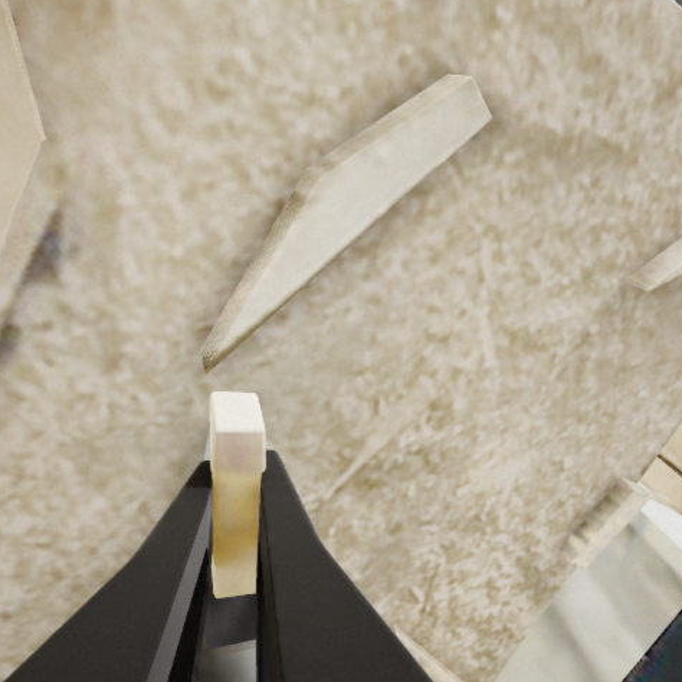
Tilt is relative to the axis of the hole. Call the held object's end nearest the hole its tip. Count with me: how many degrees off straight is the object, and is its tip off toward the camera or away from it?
6 degrees, away from the camera.

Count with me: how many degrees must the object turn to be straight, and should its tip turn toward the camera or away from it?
6 degrees, toward the camera.

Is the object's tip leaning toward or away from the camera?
It's leaning away from the camera.

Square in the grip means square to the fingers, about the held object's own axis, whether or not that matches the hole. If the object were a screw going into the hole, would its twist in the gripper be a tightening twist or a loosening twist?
It would be a loosening twist of 9 degrees.

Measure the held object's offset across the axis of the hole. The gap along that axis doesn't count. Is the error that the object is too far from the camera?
Yes

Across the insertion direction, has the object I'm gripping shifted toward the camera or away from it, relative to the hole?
It has shifted away from the camera.

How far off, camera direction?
4 mm too far from the camera.
